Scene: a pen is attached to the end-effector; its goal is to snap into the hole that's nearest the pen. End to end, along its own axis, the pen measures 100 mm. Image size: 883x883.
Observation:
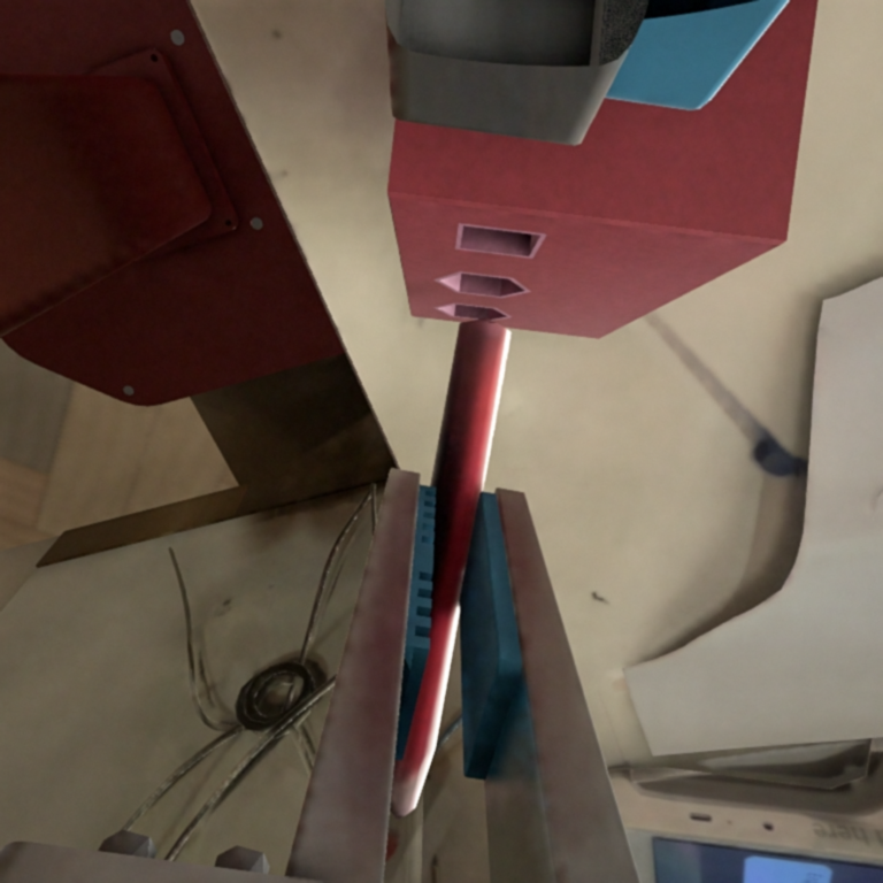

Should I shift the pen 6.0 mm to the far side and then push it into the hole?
Not yet. That move goes the wrong way. Tilt the pen's back end 3° right and 3° to the far side, pivoting on its leading end. Shift the pen 6.0 mm to the near side. Then push it straight in.
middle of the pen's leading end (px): [487, 317]
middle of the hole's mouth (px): [482, 285]
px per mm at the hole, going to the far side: 1.2
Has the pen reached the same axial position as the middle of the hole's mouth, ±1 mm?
no
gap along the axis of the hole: 4.8 mm
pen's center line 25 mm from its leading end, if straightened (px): [472, 442]
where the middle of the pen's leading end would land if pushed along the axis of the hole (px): [489, 293]
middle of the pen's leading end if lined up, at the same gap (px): [479, 311]
